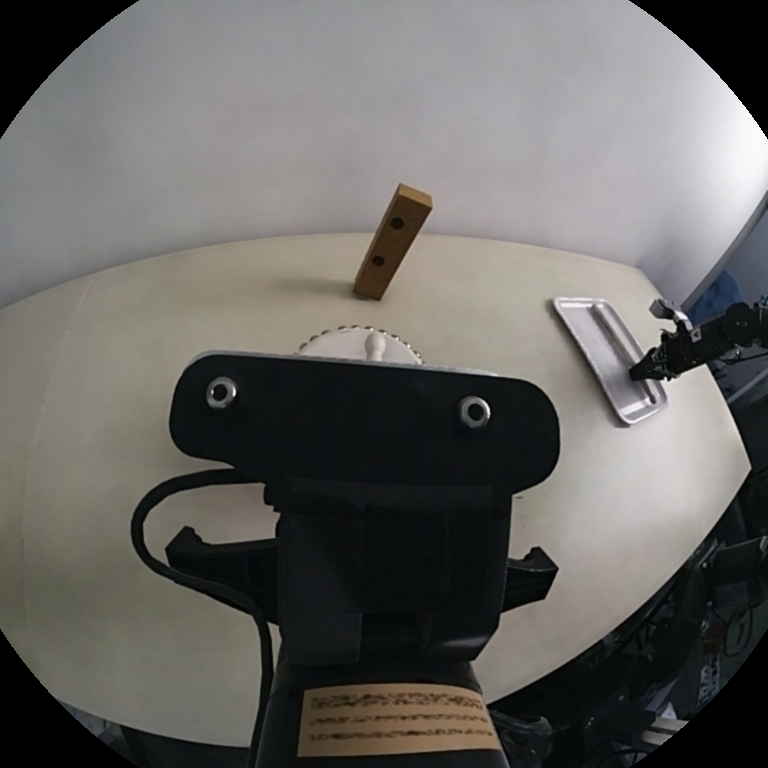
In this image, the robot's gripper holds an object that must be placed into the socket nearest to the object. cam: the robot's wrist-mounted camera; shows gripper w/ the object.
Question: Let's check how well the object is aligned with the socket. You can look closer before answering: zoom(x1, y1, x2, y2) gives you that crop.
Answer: zoom(290, 140, 520, 370)
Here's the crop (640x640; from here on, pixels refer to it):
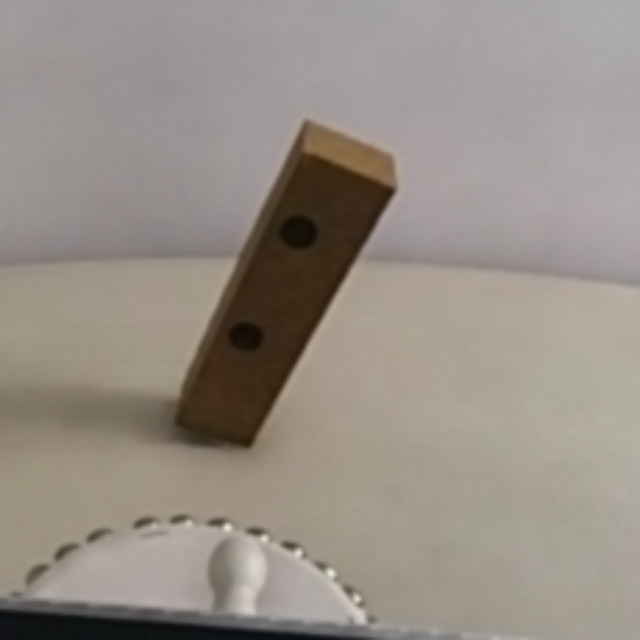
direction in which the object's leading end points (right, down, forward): [0.06, -0.93, 0.35]
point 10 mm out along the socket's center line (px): x=297, y=244
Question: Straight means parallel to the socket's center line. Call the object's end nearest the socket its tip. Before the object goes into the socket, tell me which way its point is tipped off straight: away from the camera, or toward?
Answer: Toward
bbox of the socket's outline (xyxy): [278, 216, 317, 248]
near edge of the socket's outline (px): x=299, y=216
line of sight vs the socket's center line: 29°
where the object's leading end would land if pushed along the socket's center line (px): x=274, y=218
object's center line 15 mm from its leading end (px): x=234, y=589
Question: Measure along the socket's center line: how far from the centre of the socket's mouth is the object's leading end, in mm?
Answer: Can't tell exactly at this size: roughly 156 to 194 mm. A closer look would settle it.
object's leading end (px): x=239, y=538
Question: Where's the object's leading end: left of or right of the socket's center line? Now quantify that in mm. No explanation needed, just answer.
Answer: left, 10.0 mm
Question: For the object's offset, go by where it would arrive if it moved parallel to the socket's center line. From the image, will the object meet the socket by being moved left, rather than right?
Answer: No
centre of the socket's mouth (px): x=298, y=232
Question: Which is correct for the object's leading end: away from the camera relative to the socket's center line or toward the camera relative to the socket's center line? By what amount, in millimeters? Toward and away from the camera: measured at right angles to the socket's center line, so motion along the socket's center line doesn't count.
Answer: toward, 6.1 mm
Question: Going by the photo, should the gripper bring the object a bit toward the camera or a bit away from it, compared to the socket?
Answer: A bit away from the camera, 6.1 mm.
